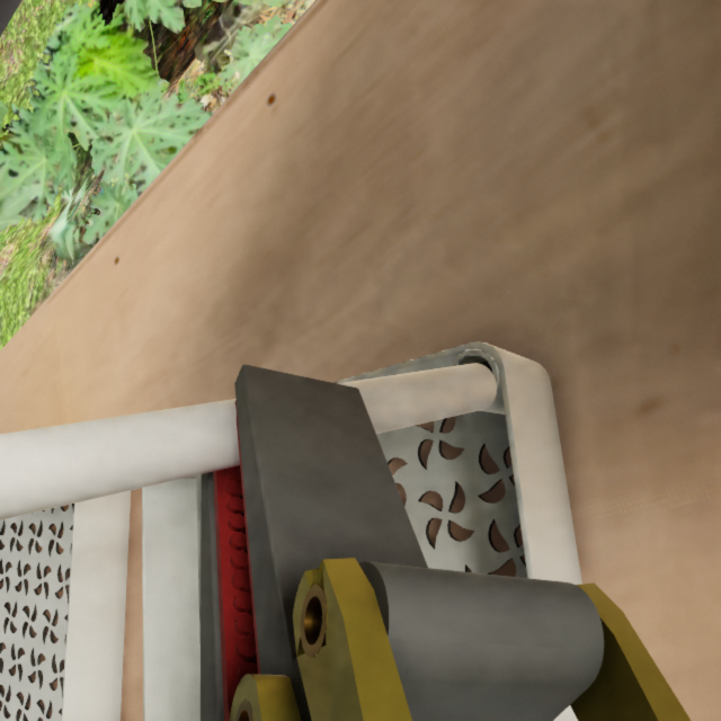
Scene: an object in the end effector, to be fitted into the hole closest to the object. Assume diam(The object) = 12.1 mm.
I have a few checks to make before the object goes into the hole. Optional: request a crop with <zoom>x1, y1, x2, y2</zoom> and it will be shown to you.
<zoom>320, 260, 530, 470</zoom>
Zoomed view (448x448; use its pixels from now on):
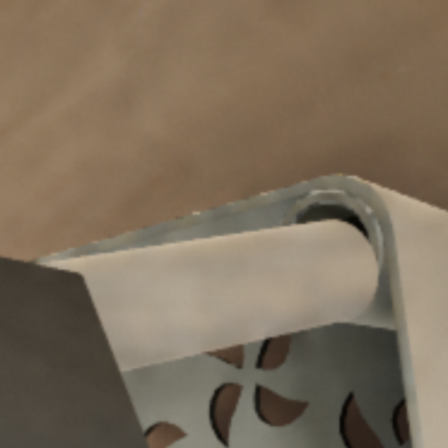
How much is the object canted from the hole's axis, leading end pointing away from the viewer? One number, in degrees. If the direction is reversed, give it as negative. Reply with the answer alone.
-2
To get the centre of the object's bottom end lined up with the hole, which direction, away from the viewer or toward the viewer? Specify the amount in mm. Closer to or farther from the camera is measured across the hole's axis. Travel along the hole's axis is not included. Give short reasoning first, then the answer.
Leading end at (337, 269), hole at (324, 253)
Gap along the axis ≈ 2.2 mm
Pushed straight in, it lands at (347, 271)
Its miss has a component of 26.1 px toward the viewer
Scale that way ≈ 6.96 px/mm
Offset = 26.1 / 6.96 = 3.8 mm
Answer: Away, 3.8 mm
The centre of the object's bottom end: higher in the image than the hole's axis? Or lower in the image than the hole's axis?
Lower
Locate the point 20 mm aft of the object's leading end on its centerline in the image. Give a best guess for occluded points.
(229, 290)
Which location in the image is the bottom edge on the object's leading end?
(334, 319)
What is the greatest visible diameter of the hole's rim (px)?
100 px
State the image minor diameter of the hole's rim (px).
84 px
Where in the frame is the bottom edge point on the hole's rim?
(314, 302)
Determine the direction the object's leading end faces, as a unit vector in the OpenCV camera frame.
[0.72, -0.09, 0.69]
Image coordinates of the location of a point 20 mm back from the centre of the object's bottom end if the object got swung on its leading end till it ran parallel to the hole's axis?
(240, 250)
